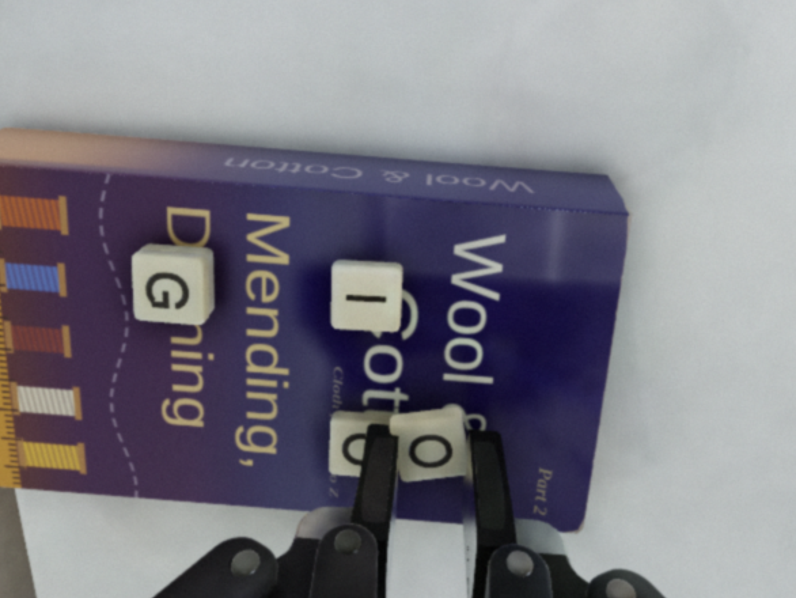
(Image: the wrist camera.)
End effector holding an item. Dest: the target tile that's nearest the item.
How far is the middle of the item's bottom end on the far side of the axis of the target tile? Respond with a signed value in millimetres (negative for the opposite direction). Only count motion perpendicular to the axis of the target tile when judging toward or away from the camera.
-13
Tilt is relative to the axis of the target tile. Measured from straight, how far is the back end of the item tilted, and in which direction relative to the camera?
4.4°, away from the camera
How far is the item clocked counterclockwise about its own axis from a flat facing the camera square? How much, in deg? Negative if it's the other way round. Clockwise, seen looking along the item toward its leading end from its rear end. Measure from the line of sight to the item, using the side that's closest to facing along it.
10.8
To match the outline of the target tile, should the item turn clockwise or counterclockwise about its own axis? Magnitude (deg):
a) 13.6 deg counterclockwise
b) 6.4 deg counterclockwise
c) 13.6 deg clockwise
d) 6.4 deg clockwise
c
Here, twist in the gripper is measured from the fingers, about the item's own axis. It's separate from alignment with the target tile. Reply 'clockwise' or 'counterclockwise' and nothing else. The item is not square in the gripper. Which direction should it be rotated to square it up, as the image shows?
clockwise
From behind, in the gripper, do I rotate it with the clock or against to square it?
with
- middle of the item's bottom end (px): [430, 439]
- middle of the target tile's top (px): [361, 450]
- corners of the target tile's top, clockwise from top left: [329, 418], [396, 423], [392, 481], [327, 476]
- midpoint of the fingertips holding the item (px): [433, 461]
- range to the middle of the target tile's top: 18.7 cm
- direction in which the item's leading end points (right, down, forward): [0.02, -0.31, 0.95]
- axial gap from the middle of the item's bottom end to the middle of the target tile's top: 10 mm
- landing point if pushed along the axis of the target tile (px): [431, 419]
